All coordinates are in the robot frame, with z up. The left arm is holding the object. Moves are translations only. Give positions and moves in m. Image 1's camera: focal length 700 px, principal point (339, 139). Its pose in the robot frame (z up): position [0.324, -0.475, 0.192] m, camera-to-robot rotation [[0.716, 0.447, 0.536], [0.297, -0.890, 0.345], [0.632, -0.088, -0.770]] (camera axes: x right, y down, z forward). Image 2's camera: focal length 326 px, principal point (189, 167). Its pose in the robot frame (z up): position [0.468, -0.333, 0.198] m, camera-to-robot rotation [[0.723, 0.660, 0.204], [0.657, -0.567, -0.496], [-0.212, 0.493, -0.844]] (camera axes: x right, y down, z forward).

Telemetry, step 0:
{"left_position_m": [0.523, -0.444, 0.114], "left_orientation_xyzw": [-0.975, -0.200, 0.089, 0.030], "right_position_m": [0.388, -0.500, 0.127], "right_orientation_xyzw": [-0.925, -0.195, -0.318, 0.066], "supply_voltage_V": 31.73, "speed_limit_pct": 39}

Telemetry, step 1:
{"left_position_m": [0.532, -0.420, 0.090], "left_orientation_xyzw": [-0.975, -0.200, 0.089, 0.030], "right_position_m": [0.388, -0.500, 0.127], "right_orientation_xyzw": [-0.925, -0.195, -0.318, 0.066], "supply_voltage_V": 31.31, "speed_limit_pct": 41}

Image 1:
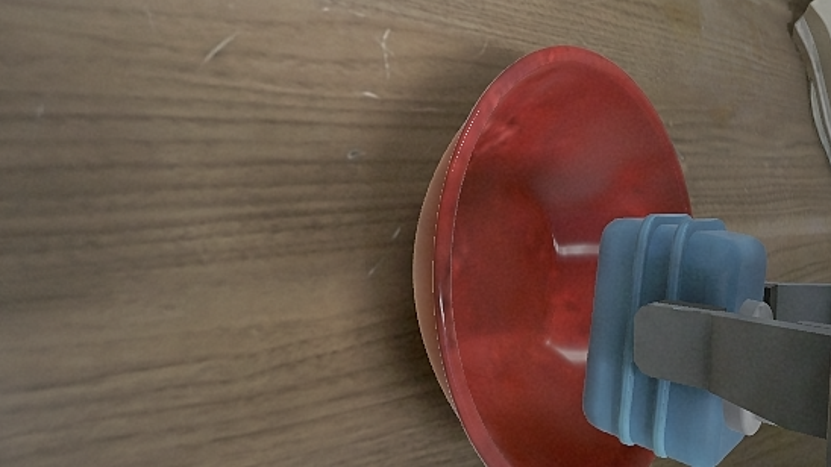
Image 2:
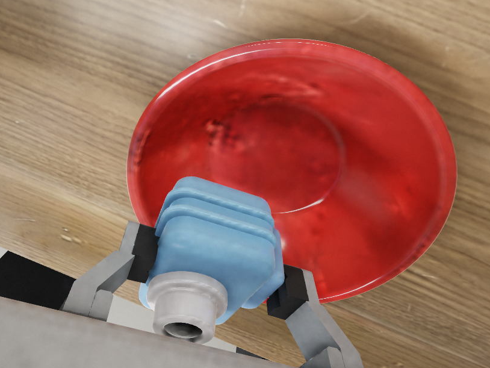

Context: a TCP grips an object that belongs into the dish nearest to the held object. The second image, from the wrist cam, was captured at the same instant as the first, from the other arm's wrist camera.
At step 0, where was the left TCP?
[0.523, -0.444, 0.114]

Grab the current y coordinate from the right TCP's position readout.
-0.500

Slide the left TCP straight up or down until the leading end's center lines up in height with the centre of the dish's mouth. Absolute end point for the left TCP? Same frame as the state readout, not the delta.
[0.532, -0.420, 0.066]
